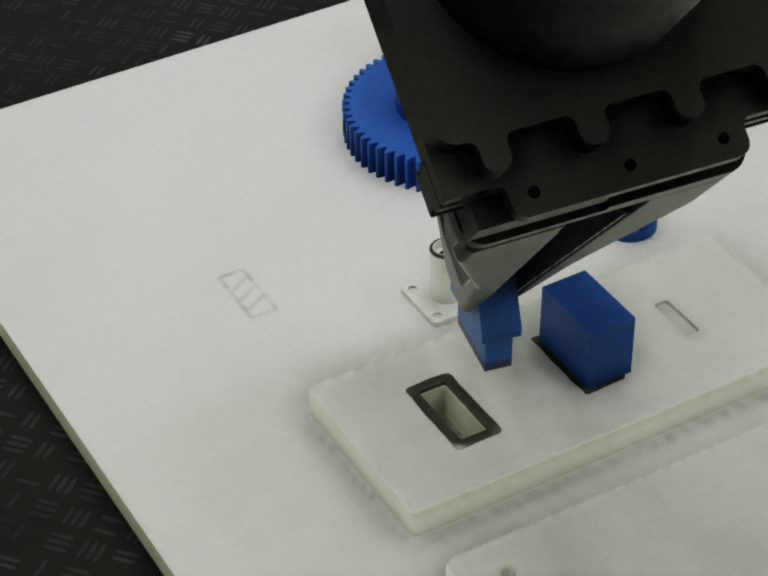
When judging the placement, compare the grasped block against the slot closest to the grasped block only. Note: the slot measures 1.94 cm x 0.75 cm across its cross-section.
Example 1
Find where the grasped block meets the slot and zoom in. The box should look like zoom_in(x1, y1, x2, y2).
zoom_in(360, 250, 560, 450)
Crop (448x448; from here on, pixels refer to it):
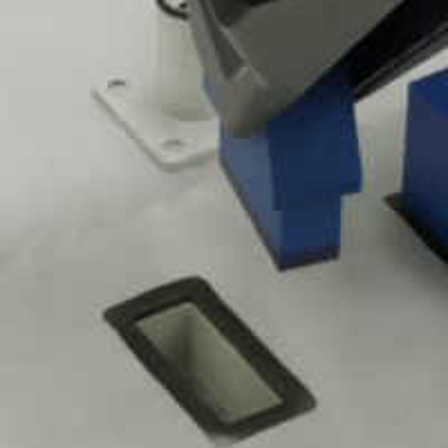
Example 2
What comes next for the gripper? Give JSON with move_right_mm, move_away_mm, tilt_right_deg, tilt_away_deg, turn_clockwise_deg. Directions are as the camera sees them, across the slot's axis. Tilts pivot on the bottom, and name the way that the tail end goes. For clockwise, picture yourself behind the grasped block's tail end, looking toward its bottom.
{"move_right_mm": -7.2, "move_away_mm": -8.1, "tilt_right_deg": -1, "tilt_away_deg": 0, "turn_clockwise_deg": -12}
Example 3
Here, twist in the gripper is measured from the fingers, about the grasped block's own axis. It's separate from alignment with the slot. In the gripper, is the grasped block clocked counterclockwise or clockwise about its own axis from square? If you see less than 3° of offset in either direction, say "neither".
clockwise
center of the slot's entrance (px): (207, 358)
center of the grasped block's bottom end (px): (278, 210)
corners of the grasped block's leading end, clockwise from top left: (218, 163), (277, 150), (339, 259), (279, 272)
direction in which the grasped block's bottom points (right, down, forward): [0.00, 0.78, 0.62]
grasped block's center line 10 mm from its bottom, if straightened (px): (279, 135)
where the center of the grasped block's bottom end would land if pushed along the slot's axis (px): (277, 307)
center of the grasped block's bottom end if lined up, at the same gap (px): (208, 261)
